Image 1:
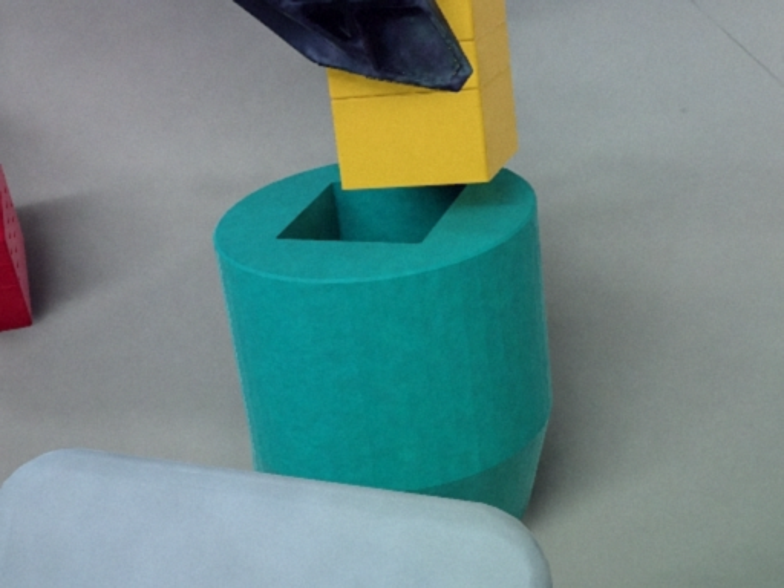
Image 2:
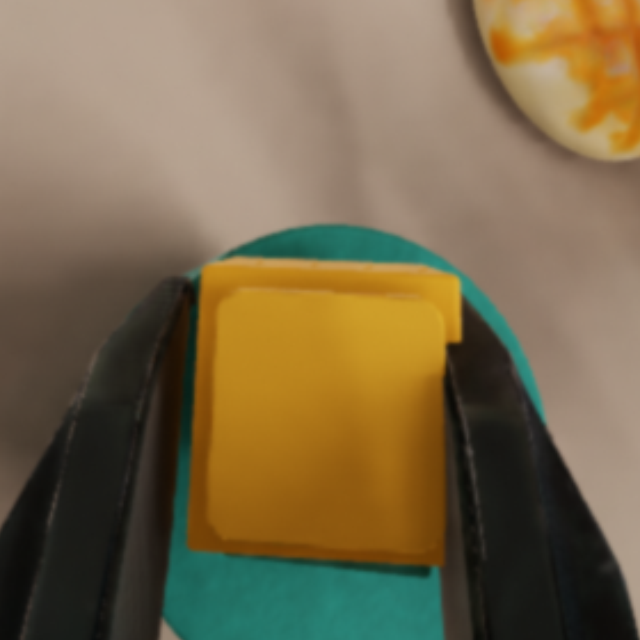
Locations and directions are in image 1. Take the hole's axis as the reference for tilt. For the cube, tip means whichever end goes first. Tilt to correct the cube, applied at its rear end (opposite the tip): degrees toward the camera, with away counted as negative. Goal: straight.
8.5°
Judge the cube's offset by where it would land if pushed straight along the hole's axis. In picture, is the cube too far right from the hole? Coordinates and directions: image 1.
Yes
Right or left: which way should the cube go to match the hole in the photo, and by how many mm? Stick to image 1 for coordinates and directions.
Left, 14.0 mm
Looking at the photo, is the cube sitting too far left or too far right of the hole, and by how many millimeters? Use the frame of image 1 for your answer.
Too far right, 14.0 mm
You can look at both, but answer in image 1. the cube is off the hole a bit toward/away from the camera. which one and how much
toward, 0.9 mm
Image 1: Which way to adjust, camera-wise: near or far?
Far.
